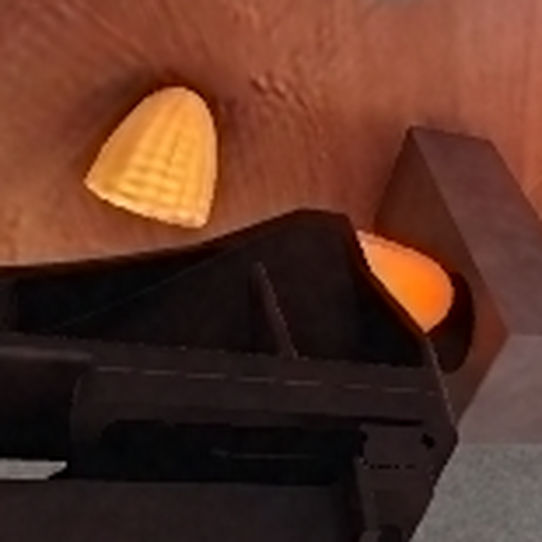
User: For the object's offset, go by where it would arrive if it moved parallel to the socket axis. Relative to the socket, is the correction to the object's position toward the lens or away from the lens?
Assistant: Away from the lens
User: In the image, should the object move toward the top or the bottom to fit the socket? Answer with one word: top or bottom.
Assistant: bottom
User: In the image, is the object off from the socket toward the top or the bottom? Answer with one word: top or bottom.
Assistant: top
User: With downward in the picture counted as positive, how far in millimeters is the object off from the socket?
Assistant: -7.6 mm
